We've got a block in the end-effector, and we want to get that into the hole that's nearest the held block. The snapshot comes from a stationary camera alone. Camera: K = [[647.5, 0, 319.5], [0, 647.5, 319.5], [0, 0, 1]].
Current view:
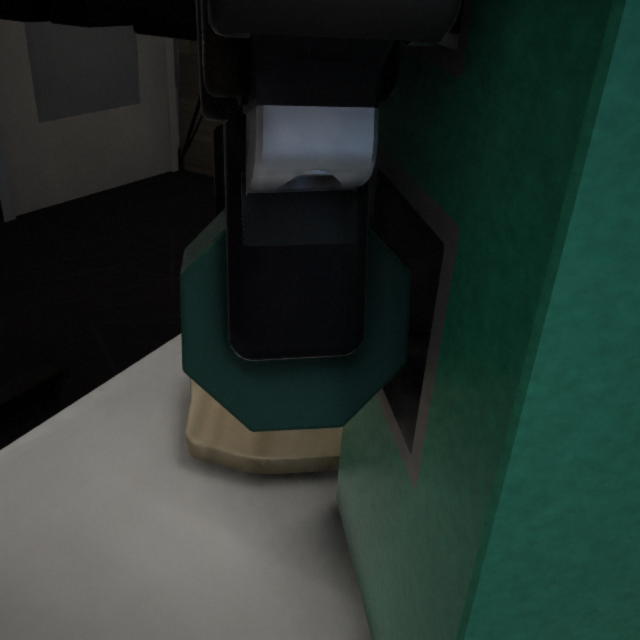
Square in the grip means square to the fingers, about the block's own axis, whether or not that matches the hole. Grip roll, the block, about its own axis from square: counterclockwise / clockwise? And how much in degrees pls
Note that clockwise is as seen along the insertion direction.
counterclockwise, 2°
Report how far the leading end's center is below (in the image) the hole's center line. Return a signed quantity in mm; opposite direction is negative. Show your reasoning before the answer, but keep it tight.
Leading end at (378, 298), hole at (393, 301)
Gap along the axis ≈ 1.2 mm
Pushed straight in, it lands at (384, 298)
Its miss has a component of 2.8 px up in the image
Scale that way ≈ 5.12 px/mm
Offset = 2.8 / 5.12 = 0.5 mm
=> -0.5
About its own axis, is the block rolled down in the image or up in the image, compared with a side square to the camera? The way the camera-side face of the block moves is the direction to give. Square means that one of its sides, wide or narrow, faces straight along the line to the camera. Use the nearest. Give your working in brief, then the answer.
Across its leading end, its midline runs from (376, 344) to (380, 251)
Square to the camera, that would run from (379, 345) to (378, 251)
So it's rolled about 10° down in the image
=> down
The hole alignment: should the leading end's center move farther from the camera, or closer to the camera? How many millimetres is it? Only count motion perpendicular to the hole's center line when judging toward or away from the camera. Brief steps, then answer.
Leading end at (378, 298), hole at (393, 301)
Gap along the axis ≈ 1.2 mm
Pushed straight in, it lands at (384, 298)
Its miss has a component of 9.0 px farther from the camera
Scale that way ≈ 1.39 px/mm
Offset = 9.0 / 1.39 = 6.5 mm
=> closer, 6.5 mm
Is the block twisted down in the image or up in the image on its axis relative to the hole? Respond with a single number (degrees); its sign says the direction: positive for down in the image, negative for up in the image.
-17
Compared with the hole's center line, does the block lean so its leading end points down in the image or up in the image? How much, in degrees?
0°
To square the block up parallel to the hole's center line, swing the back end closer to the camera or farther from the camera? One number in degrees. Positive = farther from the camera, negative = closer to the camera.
1
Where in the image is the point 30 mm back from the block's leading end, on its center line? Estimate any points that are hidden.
(227, 301)
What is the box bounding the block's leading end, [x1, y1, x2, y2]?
[354, 242, 412, 372]
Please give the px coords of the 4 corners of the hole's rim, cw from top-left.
(378, 166), (444, 244), (411, 455), (360, 337)
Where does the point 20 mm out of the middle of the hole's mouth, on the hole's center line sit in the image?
(289, 303)
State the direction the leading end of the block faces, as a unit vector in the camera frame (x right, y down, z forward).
[0.98, -0.02, 0.18]
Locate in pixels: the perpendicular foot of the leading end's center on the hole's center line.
(387, 301)
